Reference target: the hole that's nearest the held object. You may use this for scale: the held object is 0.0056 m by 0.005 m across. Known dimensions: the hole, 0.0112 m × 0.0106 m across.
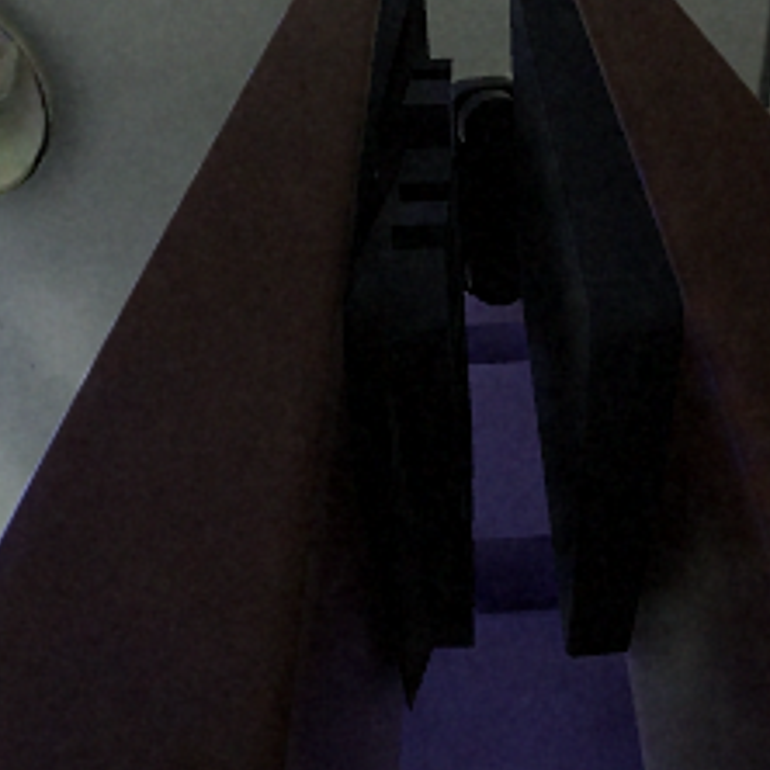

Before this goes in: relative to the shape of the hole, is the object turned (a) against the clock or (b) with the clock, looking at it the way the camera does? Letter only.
a
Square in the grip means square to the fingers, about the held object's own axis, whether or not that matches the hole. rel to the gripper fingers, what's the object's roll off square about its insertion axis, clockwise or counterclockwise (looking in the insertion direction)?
counterclockwise
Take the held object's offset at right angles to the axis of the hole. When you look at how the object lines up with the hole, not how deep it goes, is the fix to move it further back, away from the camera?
Yes
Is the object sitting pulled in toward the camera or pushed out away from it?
Pulled in toward the camera, 2 mm.
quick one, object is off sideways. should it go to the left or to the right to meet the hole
to the right
